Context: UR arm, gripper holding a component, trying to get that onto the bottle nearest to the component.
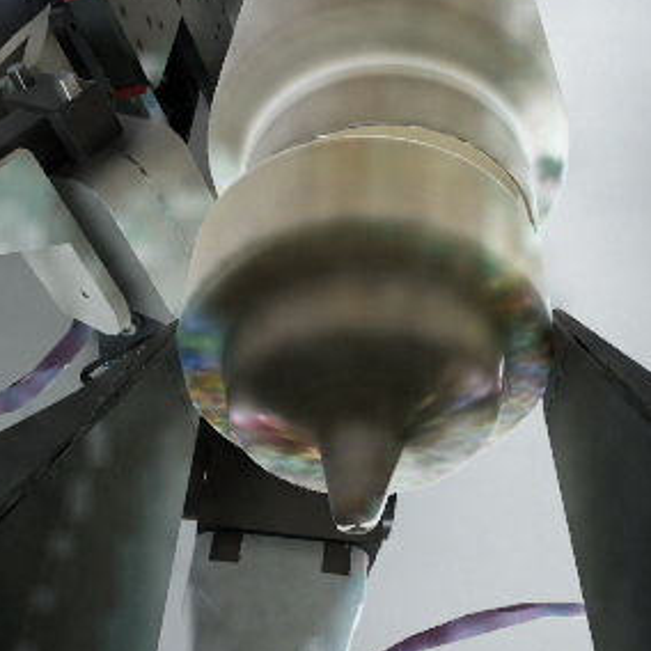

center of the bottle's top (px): [388, 248]
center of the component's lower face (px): [368, 277]
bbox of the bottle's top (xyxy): [236, 119, 539, 353]
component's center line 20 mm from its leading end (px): [367, 365]
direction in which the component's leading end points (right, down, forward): [-0.04, -0.63, 0.78]
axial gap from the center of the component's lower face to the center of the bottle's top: 5 mm
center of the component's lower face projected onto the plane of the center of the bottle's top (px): [369, 259]
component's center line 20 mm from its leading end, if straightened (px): [365, 365]

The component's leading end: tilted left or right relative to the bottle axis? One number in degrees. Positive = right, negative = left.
-1

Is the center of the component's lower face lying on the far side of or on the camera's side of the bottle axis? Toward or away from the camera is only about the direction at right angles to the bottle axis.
far side
